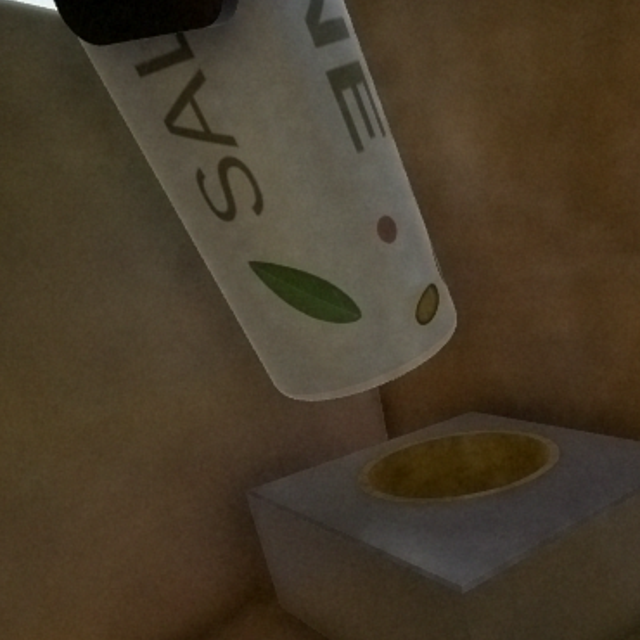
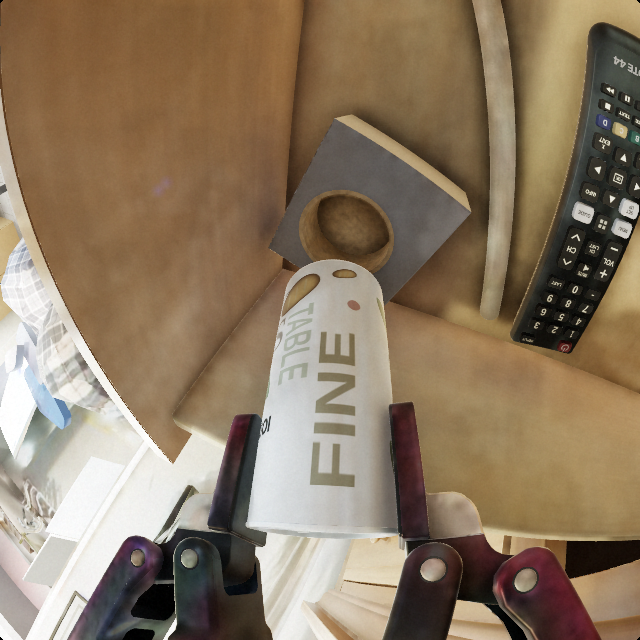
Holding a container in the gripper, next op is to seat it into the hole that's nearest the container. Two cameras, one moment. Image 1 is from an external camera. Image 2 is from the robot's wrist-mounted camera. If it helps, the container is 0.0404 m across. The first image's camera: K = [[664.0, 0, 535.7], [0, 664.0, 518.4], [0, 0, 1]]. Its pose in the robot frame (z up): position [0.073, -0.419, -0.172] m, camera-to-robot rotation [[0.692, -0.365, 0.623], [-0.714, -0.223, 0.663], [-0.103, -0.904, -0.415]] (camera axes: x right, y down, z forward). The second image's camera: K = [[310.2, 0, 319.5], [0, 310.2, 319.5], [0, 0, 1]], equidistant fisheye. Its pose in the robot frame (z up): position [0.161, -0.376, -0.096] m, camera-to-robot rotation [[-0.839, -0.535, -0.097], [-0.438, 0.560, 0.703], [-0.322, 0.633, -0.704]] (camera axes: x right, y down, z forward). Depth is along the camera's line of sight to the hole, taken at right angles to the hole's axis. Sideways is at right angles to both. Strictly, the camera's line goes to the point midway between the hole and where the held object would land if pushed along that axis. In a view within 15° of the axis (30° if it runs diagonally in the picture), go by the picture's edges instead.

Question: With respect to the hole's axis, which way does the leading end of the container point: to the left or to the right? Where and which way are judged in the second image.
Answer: left
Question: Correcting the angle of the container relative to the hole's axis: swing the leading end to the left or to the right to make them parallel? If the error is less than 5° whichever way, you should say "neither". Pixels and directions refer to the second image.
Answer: right
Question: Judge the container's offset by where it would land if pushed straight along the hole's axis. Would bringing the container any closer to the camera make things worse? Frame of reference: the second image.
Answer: No
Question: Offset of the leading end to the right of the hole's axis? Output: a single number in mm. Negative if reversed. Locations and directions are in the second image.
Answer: 8
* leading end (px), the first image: (369, 354)
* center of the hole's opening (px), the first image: (459, 461)
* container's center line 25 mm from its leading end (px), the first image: (315, 234)
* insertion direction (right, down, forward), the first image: [0.10, 0.90, 0.42]
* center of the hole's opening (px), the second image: (344, 236)
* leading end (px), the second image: (333, 295)
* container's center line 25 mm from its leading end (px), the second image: (331, 342)
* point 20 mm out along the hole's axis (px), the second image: (332, 257)
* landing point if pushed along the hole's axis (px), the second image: (348, 265)
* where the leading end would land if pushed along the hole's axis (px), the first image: (392, 465)
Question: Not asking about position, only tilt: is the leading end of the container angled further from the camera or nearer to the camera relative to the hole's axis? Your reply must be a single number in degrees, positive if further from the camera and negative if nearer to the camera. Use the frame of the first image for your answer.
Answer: 11
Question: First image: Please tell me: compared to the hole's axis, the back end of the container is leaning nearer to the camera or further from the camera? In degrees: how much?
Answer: 11° nearer
